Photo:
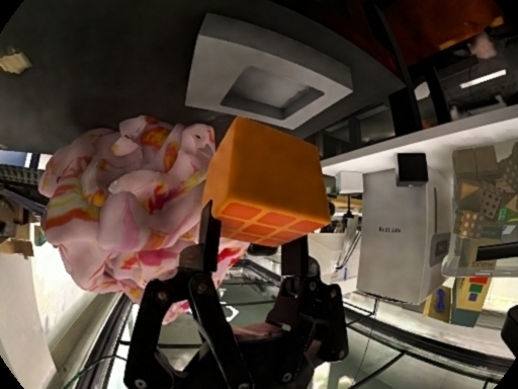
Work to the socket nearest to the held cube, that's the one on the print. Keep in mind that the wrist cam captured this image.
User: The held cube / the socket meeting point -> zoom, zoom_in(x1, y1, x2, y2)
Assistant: zoom_in(200, 50, 470, 320)
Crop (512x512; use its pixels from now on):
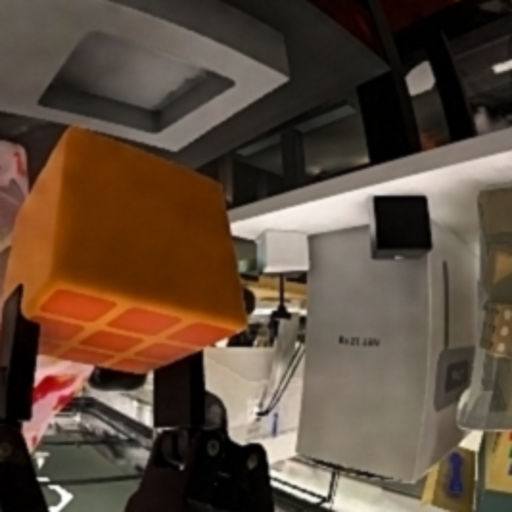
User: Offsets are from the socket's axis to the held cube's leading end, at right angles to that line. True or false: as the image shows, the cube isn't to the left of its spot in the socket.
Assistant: False
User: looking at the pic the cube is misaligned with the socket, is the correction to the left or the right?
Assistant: to the right
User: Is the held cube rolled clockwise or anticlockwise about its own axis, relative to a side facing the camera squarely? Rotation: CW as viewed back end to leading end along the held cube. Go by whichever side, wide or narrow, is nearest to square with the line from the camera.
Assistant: Clockwise
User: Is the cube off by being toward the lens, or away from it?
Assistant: Away from the lens, 5.5 mm.
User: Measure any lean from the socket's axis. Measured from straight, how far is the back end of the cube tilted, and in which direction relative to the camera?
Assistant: 23°, toward the camera
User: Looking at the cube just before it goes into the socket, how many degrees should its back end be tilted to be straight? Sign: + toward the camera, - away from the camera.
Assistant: -23°
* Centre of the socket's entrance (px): [129, 91]
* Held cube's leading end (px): [112, 197]
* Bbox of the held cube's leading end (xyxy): [18, 117, 220, 253]
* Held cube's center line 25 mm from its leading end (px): [107, 253]
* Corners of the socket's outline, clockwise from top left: [77, 24], [237, 82], [163, 136], [37, 105]
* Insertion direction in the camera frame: [0.07, -0.99, 0.12]
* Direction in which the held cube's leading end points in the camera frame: [0.06, -0.86, 0.50]
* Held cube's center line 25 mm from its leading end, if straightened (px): [107, 264]
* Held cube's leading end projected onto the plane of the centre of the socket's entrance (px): [119, 97]
